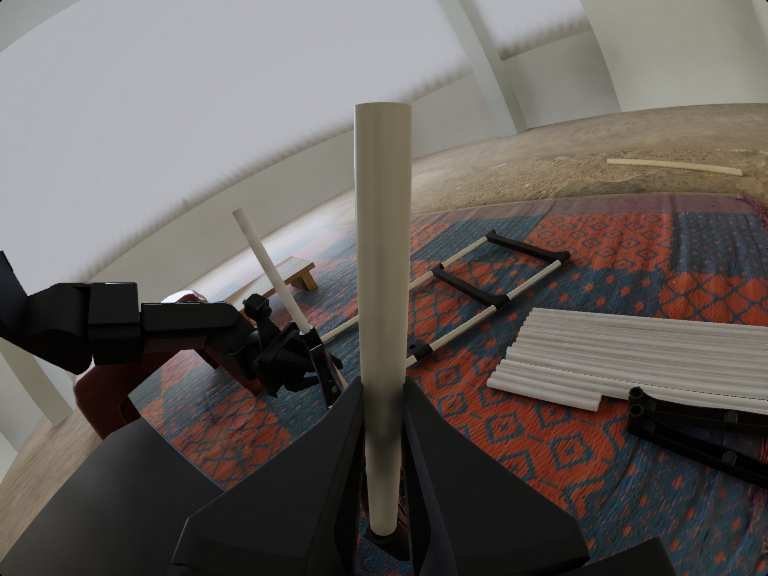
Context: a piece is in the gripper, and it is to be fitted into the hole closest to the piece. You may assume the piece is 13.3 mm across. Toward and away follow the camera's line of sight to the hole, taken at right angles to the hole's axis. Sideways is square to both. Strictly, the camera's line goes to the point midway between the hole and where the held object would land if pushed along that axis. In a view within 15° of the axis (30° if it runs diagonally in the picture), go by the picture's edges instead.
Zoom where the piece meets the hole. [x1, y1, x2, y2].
[280, 426, 430, 576]
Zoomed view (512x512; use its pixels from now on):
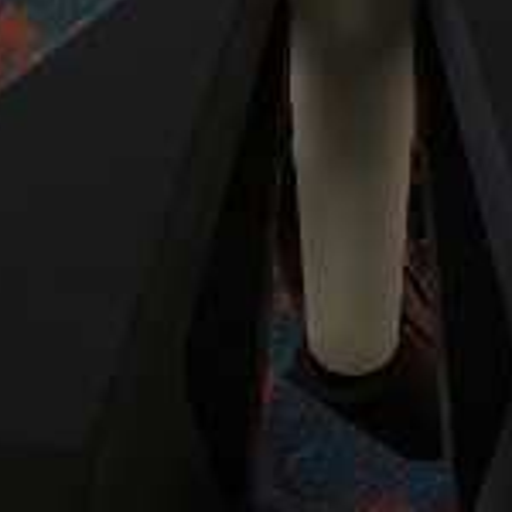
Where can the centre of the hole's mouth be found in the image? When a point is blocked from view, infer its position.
(350, 351)
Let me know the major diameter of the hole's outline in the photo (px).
84
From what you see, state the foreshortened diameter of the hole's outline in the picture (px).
69
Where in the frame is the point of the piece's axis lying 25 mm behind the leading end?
(353, 262)
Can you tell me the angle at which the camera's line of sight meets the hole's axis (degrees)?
33
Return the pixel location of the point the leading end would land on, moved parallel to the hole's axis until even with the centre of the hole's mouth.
(370, 351)
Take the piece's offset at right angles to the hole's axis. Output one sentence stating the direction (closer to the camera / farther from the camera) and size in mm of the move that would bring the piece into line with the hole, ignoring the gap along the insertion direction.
Move it 2.8 mm farther from the camera.
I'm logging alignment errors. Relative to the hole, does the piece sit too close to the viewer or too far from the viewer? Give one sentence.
It sits too close to the viewer.
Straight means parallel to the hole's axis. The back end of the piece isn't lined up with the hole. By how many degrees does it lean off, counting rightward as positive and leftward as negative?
+18°
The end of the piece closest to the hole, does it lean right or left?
It leans left.
